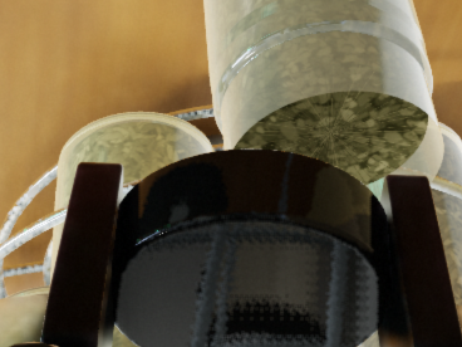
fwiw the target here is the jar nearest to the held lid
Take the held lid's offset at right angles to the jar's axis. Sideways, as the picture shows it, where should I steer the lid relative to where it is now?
Further right
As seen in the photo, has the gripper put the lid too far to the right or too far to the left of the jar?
It has put it too far to the left.
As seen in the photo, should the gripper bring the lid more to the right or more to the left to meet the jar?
It should bring it more to the right.
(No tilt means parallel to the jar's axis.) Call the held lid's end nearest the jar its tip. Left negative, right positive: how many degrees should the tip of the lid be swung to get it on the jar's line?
-6°
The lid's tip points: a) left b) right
b
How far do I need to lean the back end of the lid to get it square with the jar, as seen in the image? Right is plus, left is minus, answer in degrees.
6°
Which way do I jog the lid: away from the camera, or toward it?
away
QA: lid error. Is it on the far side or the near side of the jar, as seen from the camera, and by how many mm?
Near side, 5.0 mm
